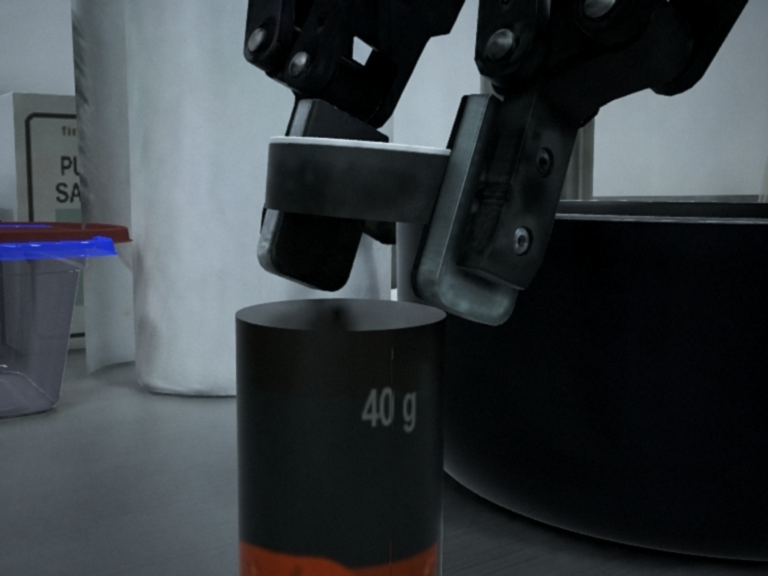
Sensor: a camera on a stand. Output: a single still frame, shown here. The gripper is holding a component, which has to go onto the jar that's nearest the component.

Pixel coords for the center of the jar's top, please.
(341, 311)
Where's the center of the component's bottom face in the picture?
(372, 215)
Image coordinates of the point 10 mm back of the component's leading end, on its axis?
(376, 163)
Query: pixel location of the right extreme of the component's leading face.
(478, 224)
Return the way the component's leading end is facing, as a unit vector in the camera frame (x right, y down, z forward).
[-0.08, 0.99, 0.11]
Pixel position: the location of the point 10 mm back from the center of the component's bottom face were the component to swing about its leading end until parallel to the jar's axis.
(372, 162)
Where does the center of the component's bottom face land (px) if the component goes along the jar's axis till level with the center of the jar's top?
(371, 312)
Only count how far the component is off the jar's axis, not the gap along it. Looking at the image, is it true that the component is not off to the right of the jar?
No
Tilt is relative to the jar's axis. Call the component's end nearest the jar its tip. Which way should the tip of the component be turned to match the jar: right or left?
Right
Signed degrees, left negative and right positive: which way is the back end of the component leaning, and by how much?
+4°
